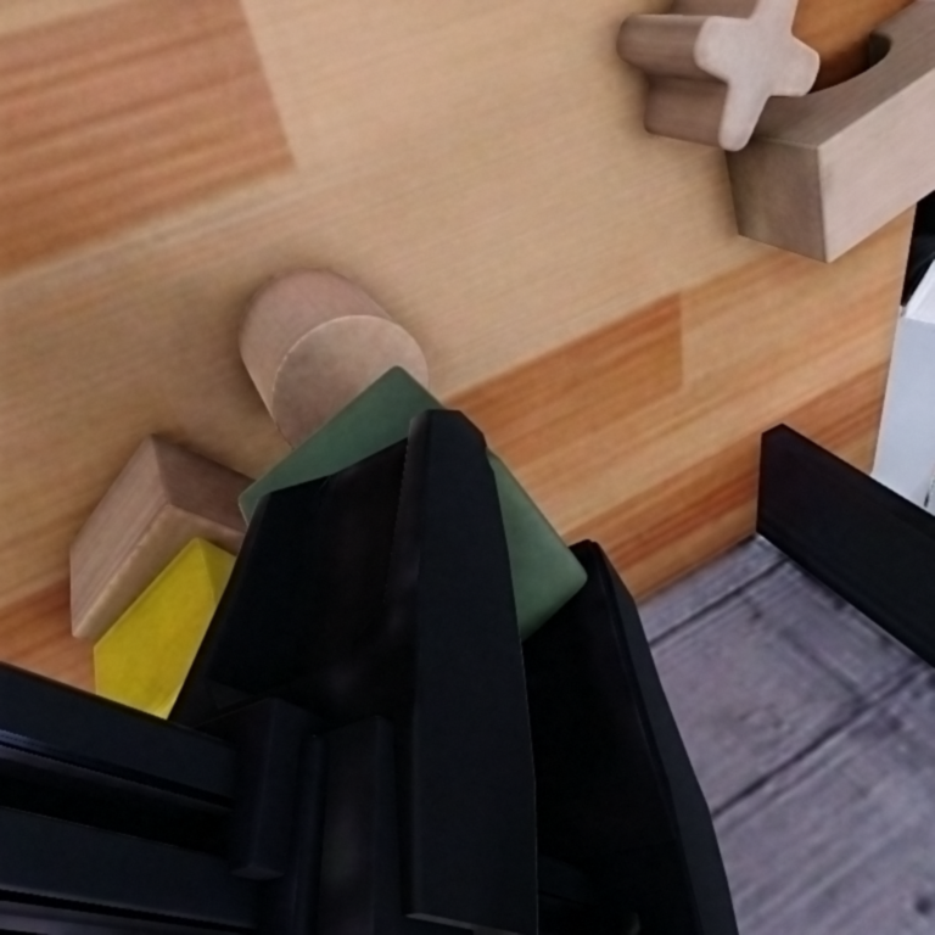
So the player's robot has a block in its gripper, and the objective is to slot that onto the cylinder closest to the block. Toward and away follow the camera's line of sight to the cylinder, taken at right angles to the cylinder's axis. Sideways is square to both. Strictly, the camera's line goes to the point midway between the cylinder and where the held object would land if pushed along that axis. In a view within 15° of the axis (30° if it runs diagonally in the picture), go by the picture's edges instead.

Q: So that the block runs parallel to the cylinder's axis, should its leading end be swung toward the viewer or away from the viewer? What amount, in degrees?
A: toward, 1°

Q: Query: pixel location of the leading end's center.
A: (373,487)

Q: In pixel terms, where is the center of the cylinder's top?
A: (354,394)

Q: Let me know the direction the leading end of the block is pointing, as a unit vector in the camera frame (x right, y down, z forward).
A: [-0.43, -0.47, 0.77]

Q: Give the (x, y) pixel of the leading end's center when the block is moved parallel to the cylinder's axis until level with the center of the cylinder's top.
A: (318,407)
